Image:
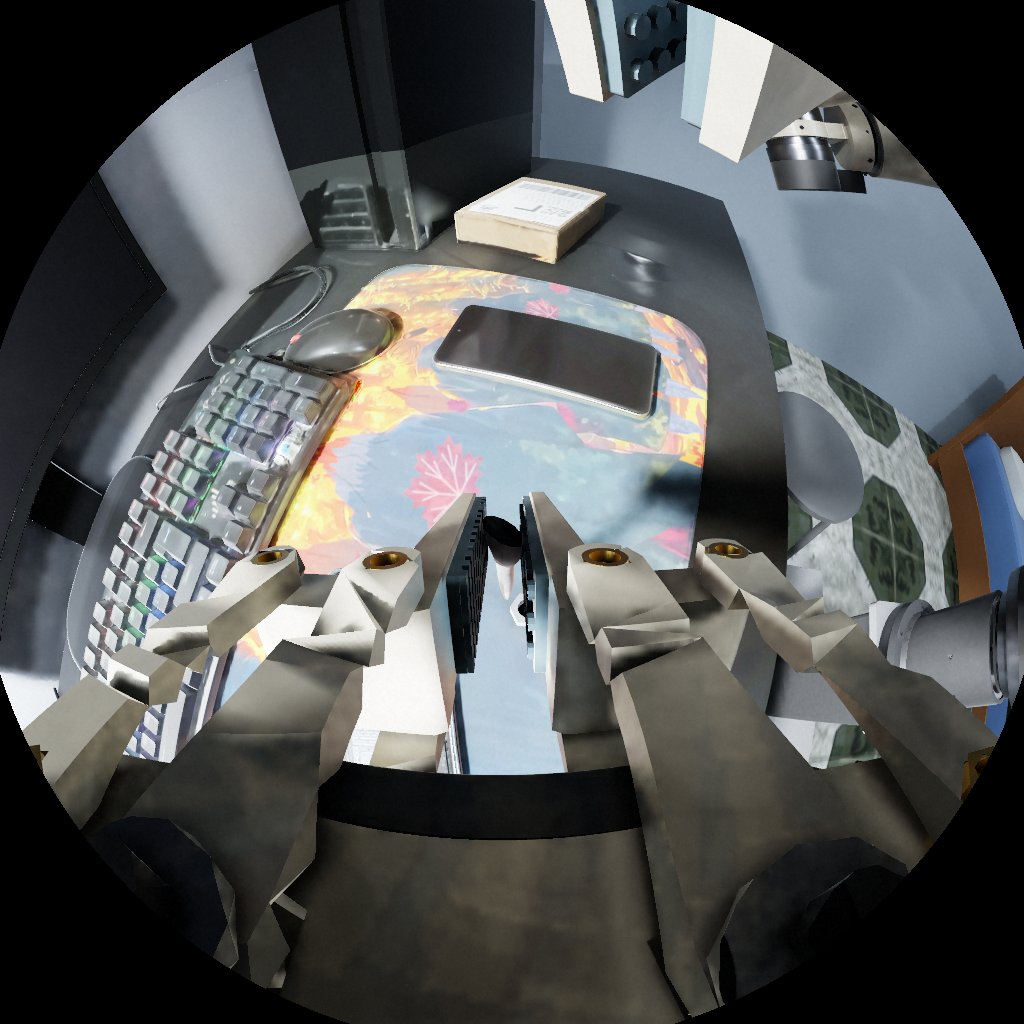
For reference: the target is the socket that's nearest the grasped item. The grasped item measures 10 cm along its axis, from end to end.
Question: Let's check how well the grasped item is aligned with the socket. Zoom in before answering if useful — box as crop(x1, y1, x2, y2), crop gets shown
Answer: crop(470, 550, 570, 650)
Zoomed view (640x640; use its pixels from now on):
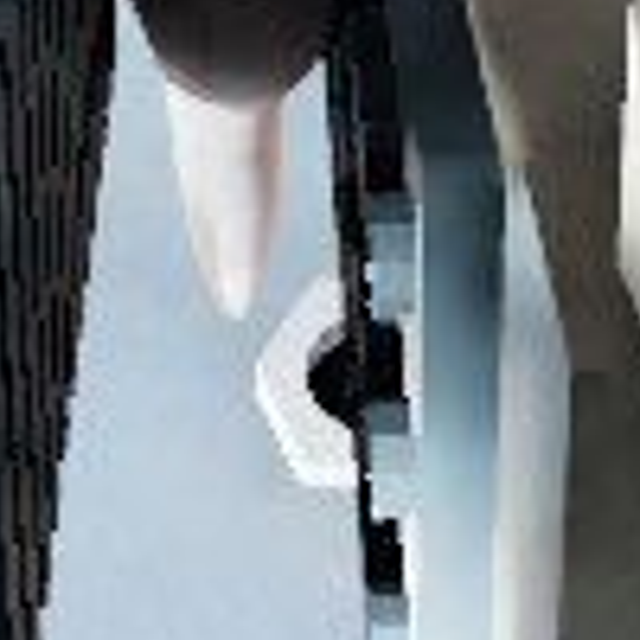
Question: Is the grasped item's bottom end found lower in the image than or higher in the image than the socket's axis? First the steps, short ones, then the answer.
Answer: Bottom at (237, 295), socket at (365, 372)
Gap along the axis ≈ 0.5 mm
Pushed straight in, it lands at (237, 296)
Its miss has a component of 76.4 px up in the image
Scale that way ≈ 12.58 px/mm
Offset = 76.4 / 12.58 = 6.1 mm
So: higher
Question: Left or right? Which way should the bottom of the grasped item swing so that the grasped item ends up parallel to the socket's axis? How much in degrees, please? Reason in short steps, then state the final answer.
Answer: Bottom at (237, 295)
50 mm back along its center line: (228, 161)
If it were straight, that would be at (223, 157)
The difference has a component of 5.0 px right
At about 17.34 px/mm, that's 5.0 / 17.34 = 0.3 mm
Its top leans asin(0.3 / 50) = 0° that way
So: 0 degrees
